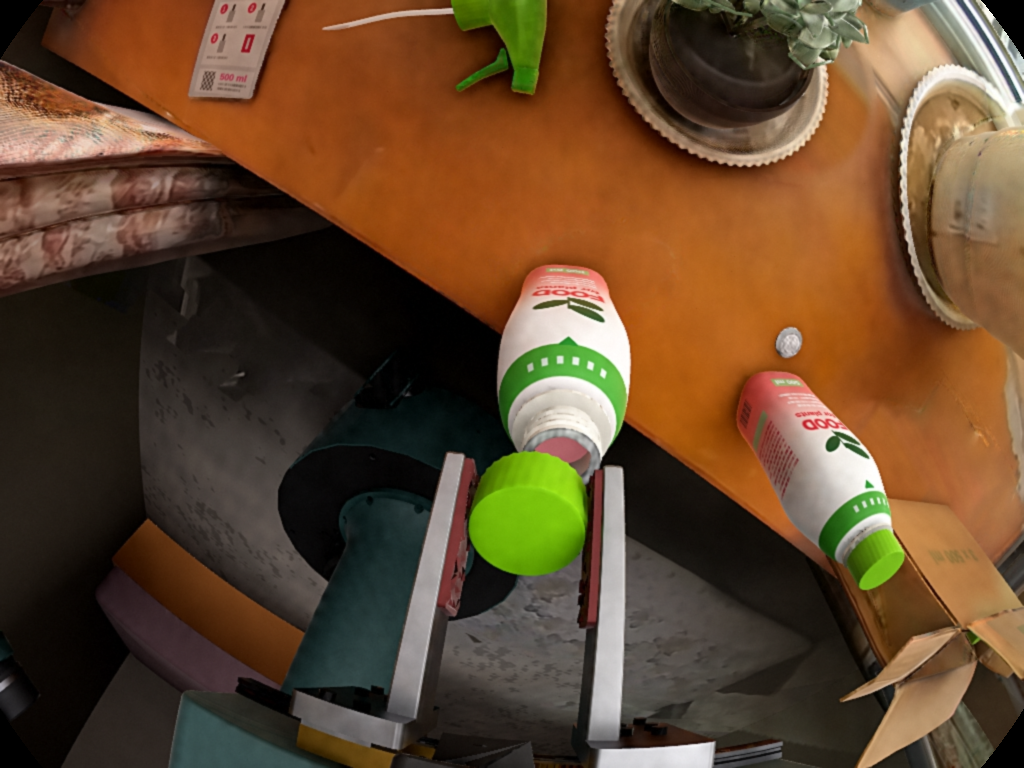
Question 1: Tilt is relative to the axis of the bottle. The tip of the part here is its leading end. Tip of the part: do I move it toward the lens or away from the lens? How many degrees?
Toward the lens, 8°
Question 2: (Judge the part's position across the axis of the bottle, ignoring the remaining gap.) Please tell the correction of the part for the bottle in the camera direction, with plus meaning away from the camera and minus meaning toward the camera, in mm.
-1.4 mm
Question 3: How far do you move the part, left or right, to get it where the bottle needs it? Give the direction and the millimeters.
7.7 mm right
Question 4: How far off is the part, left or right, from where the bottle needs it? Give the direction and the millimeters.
7.7 mm left
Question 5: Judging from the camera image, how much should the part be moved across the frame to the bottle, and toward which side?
7.7 mm toward the right
